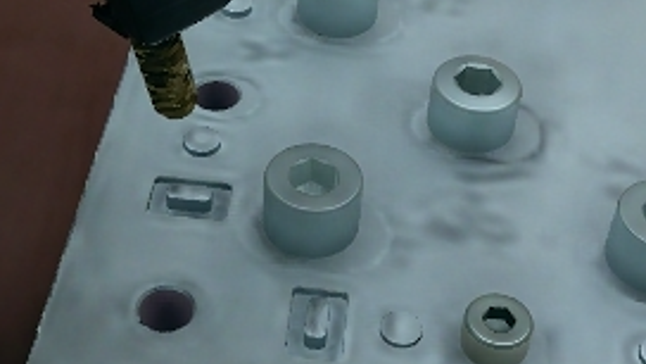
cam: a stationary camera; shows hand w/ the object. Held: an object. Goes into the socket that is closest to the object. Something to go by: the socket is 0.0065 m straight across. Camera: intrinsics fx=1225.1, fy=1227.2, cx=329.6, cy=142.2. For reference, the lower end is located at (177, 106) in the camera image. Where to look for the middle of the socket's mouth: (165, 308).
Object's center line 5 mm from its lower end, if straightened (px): (176, 70)
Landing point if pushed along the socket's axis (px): (183, 291)
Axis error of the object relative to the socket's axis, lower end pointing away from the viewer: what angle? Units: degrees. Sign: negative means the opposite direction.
9.5
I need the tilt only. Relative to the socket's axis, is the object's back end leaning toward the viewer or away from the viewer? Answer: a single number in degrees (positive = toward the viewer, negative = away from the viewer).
9.5
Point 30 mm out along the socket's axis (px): (156, 123)
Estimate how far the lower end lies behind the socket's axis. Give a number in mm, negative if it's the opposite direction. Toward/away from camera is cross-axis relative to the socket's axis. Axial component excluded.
2.5
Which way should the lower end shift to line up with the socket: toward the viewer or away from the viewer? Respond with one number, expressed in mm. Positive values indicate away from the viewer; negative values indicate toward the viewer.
-2.5
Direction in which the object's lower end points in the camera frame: [0.10, 0.59, 0.80]
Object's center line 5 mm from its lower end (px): (167, 76)
